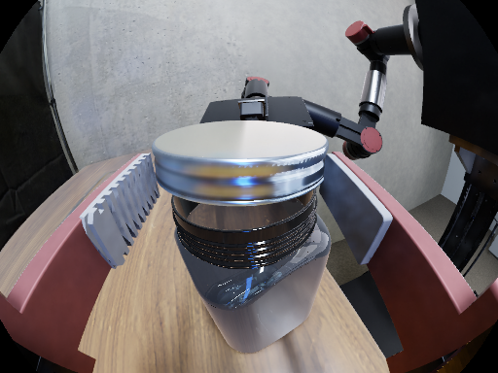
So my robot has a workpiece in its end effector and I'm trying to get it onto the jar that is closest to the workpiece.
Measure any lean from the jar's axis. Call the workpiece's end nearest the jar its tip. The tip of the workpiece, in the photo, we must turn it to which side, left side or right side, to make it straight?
right
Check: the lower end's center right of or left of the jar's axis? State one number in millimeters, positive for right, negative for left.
0.2
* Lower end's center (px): [240, 162]
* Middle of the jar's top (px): [242, 183]
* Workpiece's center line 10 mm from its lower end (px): [240, 143]
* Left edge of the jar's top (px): [172, 191]
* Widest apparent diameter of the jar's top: 146 px
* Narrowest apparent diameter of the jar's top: 72 px
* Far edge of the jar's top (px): [239, 159]
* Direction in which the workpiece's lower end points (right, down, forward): [0.00, 0.89, 0.46]
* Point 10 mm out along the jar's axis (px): [240, 166]
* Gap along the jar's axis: 11.8 mm
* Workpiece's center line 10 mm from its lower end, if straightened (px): [238, 143]
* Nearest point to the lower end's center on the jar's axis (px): [240, 162]
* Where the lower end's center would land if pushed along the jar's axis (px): [242, 183]
